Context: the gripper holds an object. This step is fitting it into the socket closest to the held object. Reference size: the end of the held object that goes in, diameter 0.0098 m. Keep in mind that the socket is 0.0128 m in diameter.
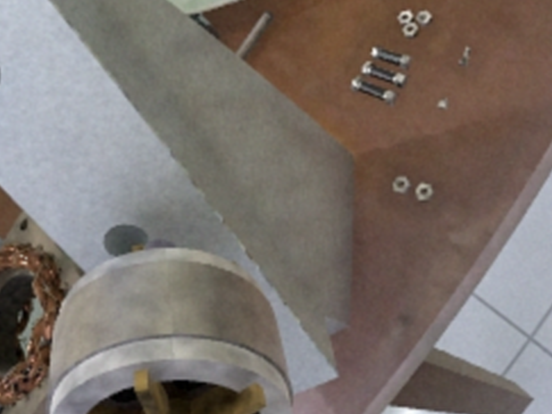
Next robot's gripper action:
Tilt the object's back end 2 degrees to the left, pivoting on its leading end. Shift the object 9.3 mm to the left and 3.0 mm away from the viewer. Then guide it straight in.

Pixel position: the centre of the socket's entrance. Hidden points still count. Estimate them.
(126, 242)

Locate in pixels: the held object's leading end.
(159, 253)

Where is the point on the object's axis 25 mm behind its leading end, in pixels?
(164, 322)

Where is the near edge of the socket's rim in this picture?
(126, 224)

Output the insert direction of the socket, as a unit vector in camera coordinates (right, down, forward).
[-0.01, -0.64, 0.77]

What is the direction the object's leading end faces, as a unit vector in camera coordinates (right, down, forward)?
[-0.04, -0.64, 0.77]

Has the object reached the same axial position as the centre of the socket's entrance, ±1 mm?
no

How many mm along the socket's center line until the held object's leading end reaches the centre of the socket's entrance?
7.8 mm

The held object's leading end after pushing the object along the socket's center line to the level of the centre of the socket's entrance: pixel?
(159, 234)

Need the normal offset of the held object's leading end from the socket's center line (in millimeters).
9.8
